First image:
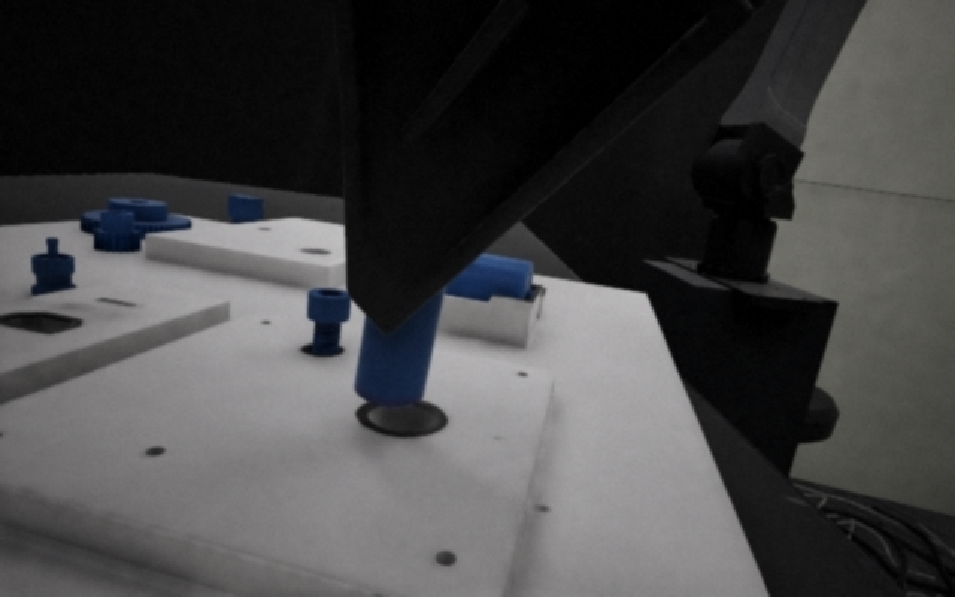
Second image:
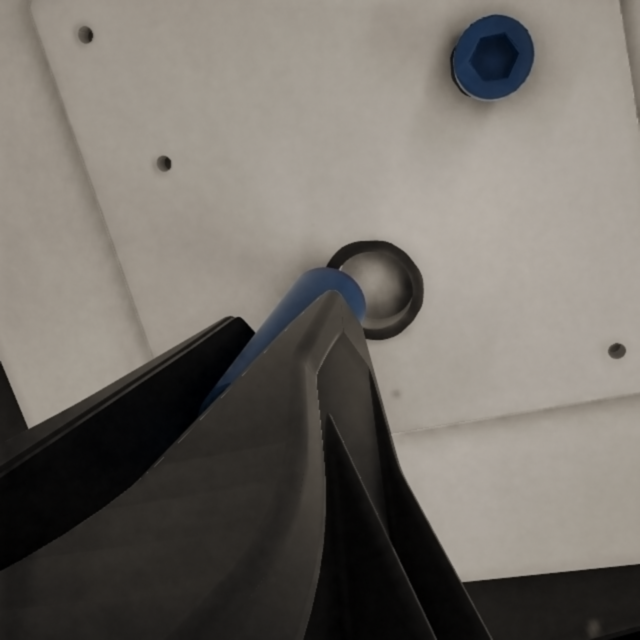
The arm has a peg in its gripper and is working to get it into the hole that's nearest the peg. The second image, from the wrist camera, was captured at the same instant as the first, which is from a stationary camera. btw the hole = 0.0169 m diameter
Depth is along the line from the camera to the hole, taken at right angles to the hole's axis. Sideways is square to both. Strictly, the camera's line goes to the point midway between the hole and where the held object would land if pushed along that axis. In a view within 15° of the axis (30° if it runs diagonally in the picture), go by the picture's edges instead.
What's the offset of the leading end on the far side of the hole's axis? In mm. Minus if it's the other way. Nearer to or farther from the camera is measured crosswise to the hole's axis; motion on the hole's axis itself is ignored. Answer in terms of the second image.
+5
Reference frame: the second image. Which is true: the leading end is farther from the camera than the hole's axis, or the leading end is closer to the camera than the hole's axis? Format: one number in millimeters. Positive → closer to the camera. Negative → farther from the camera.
-5
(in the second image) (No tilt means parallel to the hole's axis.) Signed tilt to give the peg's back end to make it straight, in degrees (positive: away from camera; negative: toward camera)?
-6°
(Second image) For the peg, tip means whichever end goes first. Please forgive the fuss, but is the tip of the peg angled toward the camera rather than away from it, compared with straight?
Yes
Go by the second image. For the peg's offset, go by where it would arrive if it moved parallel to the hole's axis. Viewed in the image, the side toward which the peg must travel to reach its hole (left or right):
Right
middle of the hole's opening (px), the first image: [402, 415]
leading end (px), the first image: [389, 391]
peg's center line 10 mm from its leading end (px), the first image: [395, 351]
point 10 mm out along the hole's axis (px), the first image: [406, 377]
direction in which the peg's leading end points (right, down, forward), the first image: [-0.20, 0.94, 0.29]
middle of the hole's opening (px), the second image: [372, 291]
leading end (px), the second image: [327, 304]
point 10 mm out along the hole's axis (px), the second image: [366, 303]
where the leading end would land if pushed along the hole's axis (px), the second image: [335, 293]
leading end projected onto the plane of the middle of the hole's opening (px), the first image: [385, 428]
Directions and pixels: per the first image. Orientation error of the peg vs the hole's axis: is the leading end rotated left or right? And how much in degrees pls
4° left
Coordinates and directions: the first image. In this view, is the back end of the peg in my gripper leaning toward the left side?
No
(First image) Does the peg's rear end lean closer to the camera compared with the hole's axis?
yes
